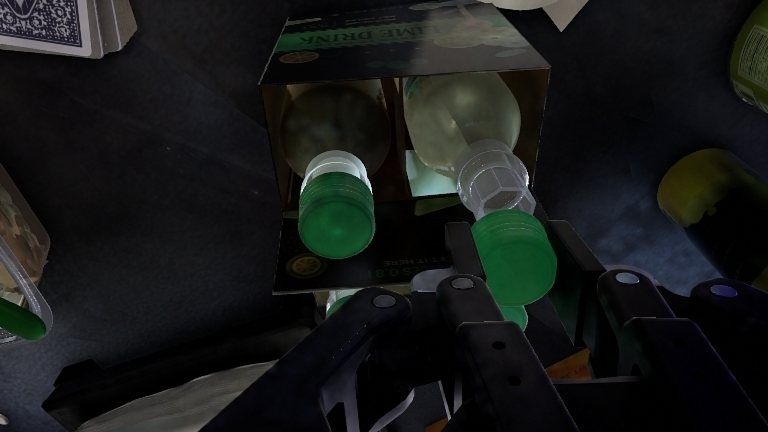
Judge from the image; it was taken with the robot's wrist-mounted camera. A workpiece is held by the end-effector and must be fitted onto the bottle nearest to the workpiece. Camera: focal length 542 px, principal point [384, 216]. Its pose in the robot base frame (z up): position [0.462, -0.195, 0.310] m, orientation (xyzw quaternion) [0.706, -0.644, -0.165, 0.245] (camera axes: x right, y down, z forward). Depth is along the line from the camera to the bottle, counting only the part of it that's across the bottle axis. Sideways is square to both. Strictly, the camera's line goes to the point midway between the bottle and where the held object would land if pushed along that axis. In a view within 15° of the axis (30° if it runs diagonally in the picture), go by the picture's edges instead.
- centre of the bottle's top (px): [506, 211]
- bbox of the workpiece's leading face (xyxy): [464, 206, 544, 274]
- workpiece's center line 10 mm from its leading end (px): [510, 259]
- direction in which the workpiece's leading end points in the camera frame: [0.02, -0.48, 0.88]
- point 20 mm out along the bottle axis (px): [524, 248]
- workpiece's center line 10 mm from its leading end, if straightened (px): [513, 261]
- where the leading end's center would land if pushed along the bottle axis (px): [494, 219]

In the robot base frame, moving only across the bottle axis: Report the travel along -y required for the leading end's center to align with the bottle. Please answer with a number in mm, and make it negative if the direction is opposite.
+3.3

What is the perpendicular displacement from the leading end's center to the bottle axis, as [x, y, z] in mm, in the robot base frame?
[3.3, -3.3, 0.0]

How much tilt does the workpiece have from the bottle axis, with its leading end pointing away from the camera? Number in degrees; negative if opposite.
+7.6

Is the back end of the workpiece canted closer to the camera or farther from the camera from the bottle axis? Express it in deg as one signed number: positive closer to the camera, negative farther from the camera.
+7.6

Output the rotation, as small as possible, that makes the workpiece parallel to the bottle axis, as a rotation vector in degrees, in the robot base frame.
[7, -5, 0]

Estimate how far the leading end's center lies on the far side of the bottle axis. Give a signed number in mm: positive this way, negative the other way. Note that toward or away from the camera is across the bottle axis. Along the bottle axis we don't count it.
+1.0

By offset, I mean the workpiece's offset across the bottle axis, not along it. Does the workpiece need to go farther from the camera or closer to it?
Closer to the camera, by 1.0 mm.
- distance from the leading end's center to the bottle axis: 4.7 mm
